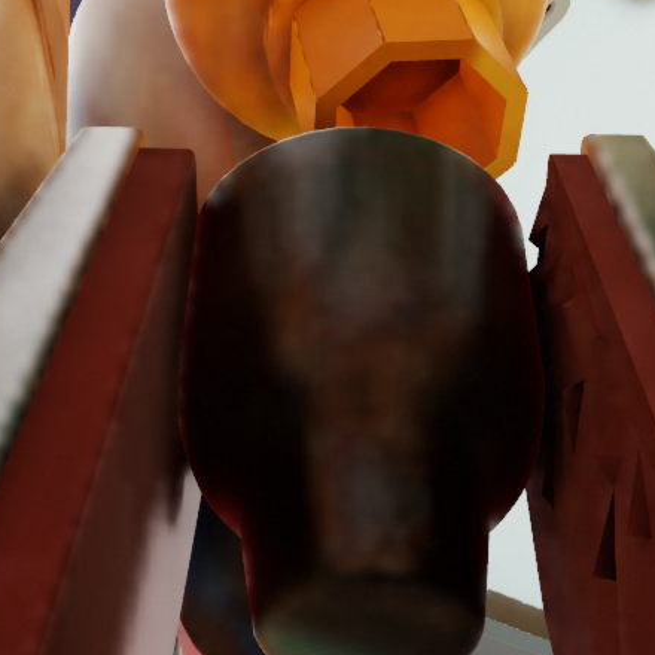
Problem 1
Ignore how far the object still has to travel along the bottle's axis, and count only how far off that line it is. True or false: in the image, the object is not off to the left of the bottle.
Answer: False

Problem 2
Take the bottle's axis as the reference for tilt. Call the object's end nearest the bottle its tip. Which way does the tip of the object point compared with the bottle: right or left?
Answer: Right
